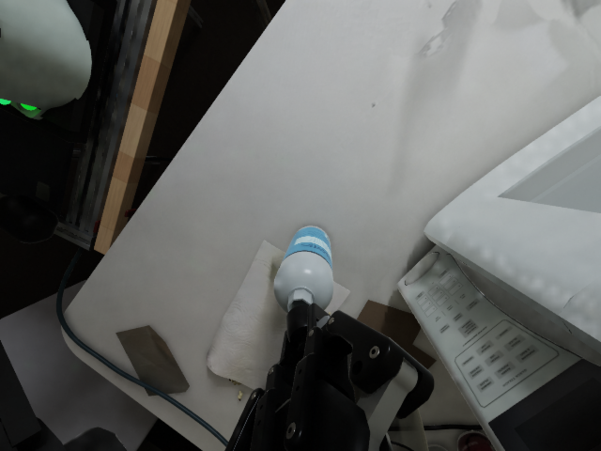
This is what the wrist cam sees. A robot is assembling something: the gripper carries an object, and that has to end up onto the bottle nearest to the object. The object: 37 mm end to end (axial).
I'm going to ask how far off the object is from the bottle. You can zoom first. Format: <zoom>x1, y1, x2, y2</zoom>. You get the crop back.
<zoom>260, 260, 360, 360</zoom>
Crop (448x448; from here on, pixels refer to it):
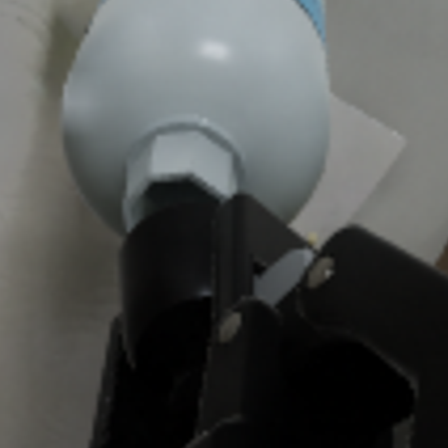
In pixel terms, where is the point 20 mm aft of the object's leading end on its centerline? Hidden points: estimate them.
(203, 340)
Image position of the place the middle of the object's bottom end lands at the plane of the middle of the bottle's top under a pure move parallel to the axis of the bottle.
(192, 229)
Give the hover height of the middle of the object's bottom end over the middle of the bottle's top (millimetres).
8.7 mm
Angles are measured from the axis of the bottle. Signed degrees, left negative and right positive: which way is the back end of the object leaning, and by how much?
+14°
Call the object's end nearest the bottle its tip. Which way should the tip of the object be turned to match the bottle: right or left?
Right
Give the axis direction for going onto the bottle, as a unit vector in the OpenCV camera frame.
[0.10, -0.23, 0.97]
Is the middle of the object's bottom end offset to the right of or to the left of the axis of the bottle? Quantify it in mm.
Right, 3.2 mm
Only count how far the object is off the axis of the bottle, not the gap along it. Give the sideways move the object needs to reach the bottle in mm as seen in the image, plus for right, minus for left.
-3.2 mm
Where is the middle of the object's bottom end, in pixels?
(188, 256)
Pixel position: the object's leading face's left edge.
(116, 255)
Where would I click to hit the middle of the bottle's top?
(177, 221)
